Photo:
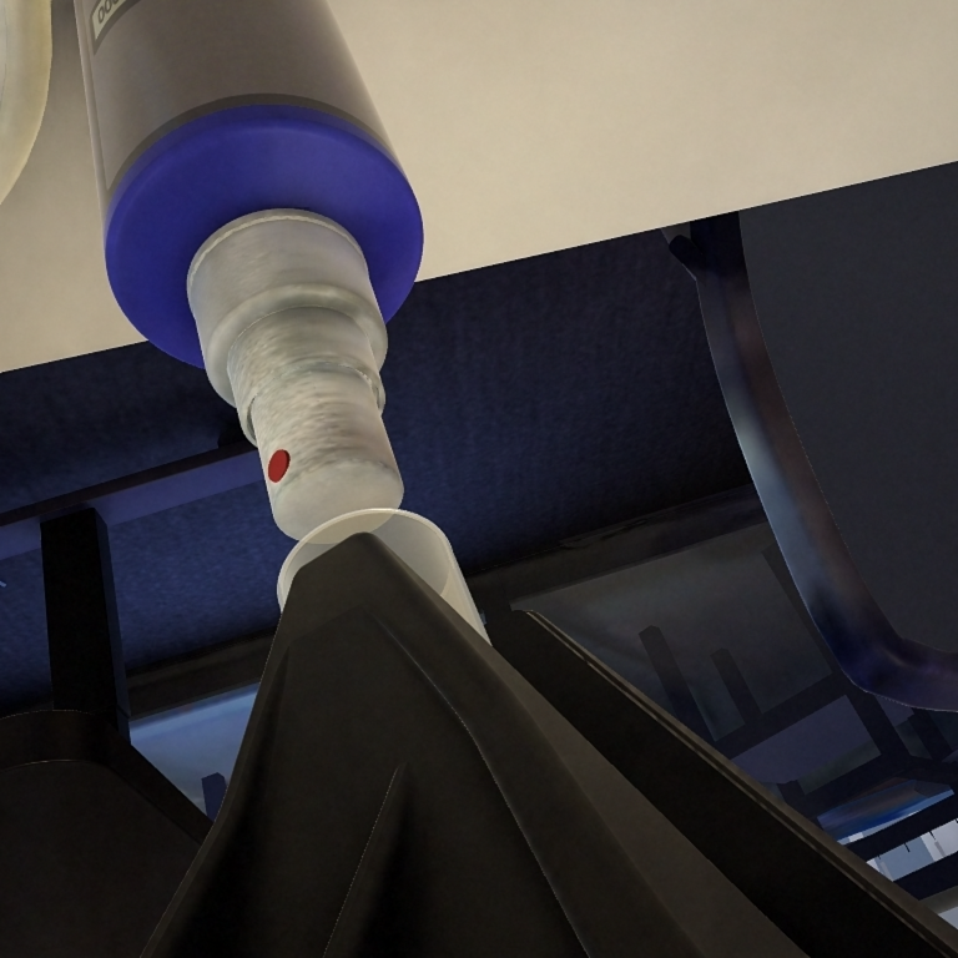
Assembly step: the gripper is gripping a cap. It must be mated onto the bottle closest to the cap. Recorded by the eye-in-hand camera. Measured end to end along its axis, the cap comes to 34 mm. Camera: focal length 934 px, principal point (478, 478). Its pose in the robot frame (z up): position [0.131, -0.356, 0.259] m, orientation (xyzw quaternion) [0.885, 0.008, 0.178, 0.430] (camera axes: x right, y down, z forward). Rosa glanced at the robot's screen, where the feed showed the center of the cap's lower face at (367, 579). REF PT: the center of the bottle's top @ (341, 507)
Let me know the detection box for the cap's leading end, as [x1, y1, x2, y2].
[277, 507, 454, 645]
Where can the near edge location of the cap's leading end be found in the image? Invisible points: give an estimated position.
(348, 512)
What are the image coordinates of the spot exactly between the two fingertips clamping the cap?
(420, 588)
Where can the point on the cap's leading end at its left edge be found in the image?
(280, 606)
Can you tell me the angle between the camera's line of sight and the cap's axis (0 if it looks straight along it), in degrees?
42
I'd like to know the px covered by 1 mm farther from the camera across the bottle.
4.4
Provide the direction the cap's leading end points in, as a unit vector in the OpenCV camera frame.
[-0.29, -0.56, 0.77]
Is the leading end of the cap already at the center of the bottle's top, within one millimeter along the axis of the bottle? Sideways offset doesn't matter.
no
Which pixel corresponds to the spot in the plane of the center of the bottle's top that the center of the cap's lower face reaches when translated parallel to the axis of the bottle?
(346, 507)
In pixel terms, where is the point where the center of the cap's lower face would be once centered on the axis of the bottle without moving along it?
(361, 579)
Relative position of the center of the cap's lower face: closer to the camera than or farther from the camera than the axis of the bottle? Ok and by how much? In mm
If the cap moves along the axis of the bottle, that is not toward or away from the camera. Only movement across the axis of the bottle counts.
0.4 mm farther
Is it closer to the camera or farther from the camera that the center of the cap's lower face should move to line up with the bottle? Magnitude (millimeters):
0.4 mm closer
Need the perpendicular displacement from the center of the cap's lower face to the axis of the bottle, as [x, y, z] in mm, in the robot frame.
[-0.8, 0.2, 0.0]
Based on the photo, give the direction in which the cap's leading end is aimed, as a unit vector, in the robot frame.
[0.06, -0.28, -0.96]
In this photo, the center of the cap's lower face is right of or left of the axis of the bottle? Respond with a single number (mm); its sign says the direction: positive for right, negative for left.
0.7
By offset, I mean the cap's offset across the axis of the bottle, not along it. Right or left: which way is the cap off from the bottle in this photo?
It's off to the right.
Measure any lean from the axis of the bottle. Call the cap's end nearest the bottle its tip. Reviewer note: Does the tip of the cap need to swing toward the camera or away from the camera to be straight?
The tip needs to swing 17° toward the camera.
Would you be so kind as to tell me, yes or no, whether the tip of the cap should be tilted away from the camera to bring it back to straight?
No
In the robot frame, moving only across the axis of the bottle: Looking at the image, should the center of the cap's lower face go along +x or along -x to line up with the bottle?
-x
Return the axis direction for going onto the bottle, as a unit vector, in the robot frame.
[0.00, 0.00, -1.00]
